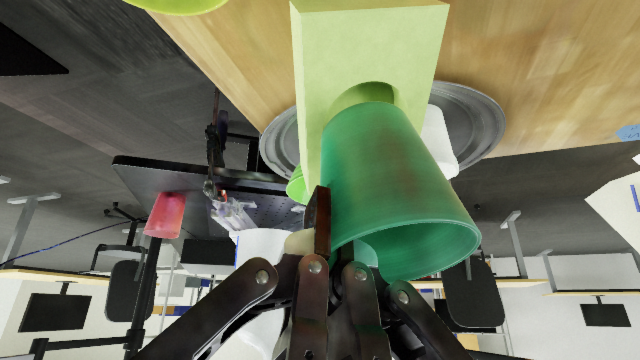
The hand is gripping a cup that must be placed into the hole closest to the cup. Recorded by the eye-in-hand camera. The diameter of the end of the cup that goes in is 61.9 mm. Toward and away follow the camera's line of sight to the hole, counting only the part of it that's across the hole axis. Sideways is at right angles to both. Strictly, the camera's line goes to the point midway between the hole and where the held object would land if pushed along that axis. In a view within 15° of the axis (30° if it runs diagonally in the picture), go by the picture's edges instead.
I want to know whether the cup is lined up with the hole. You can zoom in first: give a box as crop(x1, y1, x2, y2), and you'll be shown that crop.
crop(170, 0, 500, 330)
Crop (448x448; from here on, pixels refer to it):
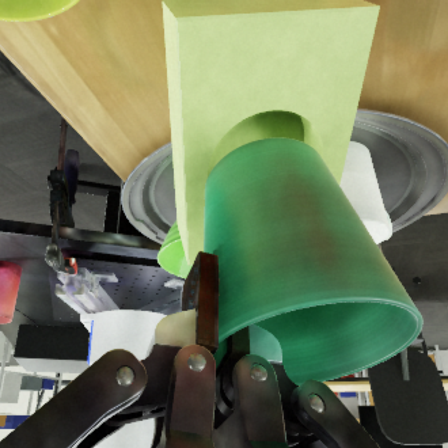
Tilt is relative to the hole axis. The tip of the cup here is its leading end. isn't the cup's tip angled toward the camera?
yes
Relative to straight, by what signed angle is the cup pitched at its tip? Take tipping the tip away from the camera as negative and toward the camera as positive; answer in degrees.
+9°
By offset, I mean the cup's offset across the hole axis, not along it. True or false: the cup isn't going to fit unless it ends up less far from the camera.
False
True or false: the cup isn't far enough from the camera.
True
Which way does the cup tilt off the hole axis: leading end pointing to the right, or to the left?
Right
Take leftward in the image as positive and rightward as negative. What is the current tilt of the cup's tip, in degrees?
-12°
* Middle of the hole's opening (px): (266, 169)
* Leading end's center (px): (263, 183)
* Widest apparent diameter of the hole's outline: 124 px
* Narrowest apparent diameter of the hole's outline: 99 px
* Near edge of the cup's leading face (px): (236, 145)
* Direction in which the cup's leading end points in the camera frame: [-0.11, -0.80, 0.59]
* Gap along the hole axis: 22.8 mm
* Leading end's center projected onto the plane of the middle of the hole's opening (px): (249, 160)
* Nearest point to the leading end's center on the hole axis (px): (281, 192)
